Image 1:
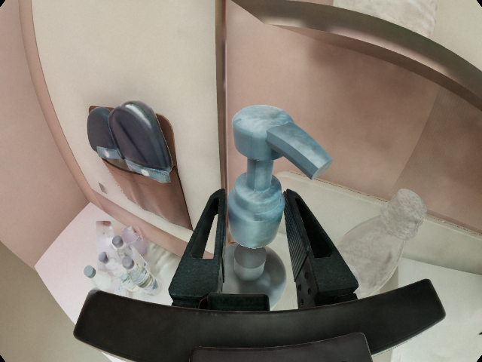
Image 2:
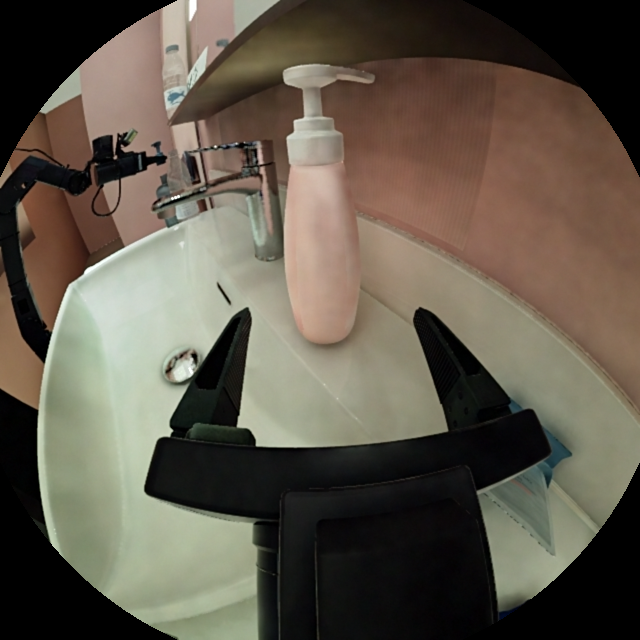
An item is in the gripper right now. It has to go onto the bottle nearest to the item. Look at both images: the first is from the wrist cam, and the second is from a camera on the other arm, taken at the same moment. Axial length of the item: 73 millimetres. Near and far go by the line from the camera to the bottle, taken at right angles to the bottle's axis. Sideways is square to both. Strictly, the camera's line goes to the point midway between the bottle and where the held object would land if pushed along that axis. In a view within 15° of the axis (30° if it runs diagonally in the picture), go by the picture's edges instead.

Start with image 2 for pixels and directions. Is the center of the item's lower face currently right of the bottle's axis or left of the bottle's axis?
right
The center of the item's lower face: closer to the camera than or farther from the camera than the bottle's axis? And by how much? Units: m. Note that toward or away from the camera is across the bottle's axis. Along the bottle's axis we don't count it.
farther, 0.0006 m
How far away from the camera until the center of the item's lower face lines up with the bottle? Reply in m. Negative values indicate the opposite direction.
-0.0006
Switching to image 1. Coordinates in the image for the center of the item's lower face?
[253, 227]
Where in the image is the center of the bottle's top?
[250, 254]
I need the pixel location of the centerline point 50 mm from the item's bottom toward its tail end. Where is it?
[260, 160]
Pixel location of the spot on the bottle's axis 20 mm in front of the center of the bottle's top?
[252, 240]
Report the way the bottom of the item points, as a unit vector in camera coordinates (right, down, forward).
[-0.02, 0.74, 0.68]
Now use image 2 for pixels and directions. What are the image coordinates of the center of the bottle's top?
[163, 174]
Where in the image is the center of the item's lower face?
[161, 164]
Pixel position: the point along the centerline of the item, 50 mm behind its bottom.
[158, 148]
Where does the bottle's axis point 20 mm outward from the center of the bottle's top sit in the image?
[161, 168]
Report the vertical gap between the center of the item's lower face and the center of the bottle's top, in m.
0.0322 m
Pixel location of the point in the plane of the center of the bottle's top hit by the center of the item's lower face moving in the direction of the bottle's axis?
[164, 174]
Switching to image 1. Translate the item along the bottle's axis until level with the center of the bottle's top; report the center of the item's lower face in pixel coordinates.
[250, 251]
